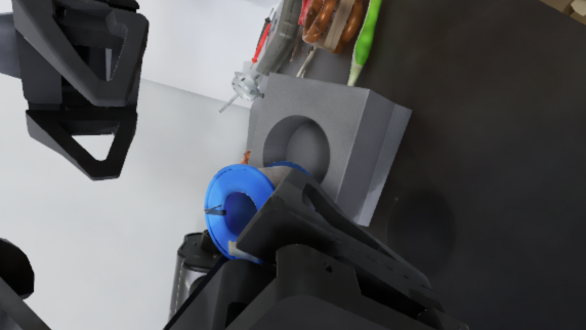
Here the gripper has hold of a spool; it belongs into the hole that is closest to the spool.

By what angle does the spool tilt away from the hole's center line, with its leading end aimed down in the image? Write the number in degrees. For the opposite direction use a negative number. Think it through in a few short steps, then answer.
Leading end at (285, 200)
30 mm back along its center line: (254, 210)
If it were straight, that would be at (251, 205)
The difference has a component of 4.7 px down in the image
At about 1.96 px/mm, that's 4.7 / 1.96 = 2.4 mm
Its rear end leans asin(2.4 / 30) = 5° that way, so its leading end points up in the image
Answer: -5

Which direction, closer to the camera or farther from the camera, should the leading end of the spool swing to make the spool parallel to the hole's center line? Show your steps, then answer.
If it were straight, the spool would be seen about 37° from end-on
It's seen about 34° from end-on
Its rear end leans 37 - 34 = 3° closer to the camera, so its leading end points farther from the camera
Answer: Closer

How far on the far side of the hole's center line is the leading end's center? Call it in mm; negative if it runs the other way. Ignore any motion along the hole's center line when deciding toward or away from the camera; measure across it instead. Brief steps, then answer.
Leading end at (285, 200), hole at (293, 155)
Gap along the axis ≈ 2.9 mm
Pushed straight in, it lands at (288, 200)
Its miss has a component of 7.3 px farther from the camera
Scale that way ≈ 1.35 px/mm
Offset = 7.3 / 1.35 = 5.4 mm
Answer: 5.4

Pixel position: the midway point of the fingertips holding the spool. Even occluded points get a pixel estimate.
(277, 204)

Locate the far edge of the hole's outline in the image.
(262, 159)

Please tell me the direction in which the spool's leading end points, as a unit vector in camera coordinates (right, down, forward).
[0.55, -0.05, 0.83]

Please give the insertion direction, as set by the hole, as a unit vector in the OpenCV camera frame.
[0.60, 0.02, 0.80]
